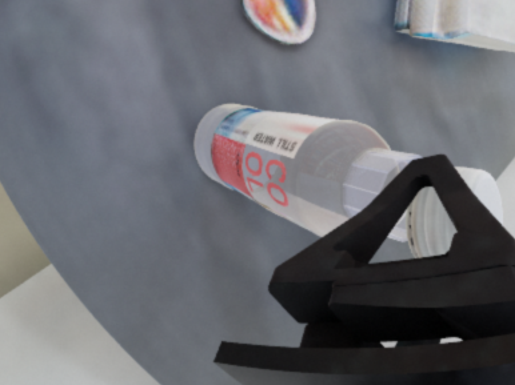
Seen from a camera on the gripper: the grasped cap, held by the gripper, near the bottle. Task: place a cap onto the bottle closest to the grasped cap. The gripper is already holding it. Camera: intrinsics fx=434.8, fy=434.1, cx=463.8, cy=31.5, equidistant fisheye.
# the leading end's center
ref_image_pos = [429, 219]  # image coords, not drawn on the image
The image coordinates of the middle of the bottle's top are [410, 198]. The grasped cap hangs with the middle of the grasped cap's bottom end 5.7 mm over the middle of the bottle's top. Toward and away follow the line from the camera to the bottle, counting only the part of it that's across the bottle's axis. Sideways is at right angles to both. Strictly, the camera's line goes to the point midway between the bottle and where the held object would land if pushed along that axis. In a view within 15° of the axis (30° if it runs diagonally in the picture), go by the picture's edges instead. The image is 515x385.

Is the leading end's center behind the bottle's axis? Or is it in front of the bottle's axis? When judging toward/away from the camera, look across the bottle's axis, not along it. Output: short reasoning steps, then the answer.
Leading end at [429, 219], bottle at [410, 198]
Gap along the axis ≈ 5.7 mm
Pushed straight on, it lands at [419, 216]
Its miss has a component of 13.0 px away from the viewer
Scale that way ≈ 1.69 px/mm
Offset = 13.0 / 1.69 = 7.7 mm
Final answer: Behind
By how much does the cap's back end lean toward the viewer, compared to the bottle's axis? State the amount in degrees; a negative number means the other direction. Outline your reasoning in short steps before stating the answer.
If it were straight, the cap would be seen about 50° from end-on
It's seen about 63° from end-on
Its back end leans 63 - 50 = 13° away from the viewer, so its leading end points toward the viewer
Final answer: -13
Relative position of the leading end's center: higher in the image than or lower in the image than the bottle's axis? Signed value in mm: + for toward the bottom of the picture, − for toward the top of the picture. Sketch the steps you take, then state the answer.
Leading end at [429, 219], bottle at [410, 198]
Gap along the axis ≈ 5.7 mm
Pushed straight on, it lands at [419, 216]
Its miss has a component of 15.3 px toward the bottom of the picture
Scale that way ≈ 2.43 px/mm
Offset = 15.3 / 2.43 = 6.3 mm
Final answer: +6.3
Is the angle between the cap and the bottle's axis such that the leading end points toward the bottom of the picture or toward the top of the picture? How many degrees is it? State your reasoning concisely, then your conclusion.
Leading end at [429, 219]
10 mm back along its center line: [452, 220]
If it were straight, that would be at [449, 224]
The difference has a component of 5.0 px toward the top of the picture
At about 2.52 px/mm, that's 5.0 / 2.52 = 2.0 mm
Its back end leans asin(2.0 / 10) = 12° that way, so its leading end points toward the bottom of the picture
Final answer: Down, 12 degrees
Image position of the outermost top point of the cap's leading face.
[432, 173]
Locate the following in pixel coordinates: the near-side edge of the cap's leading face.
[405, 211]
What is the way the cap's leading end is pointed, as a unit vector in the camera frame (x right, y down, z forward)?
[-0.92, 0.16, 0.36]
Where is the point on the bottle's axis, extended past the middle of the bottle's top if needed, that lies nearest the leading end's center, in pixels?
[421, 201]
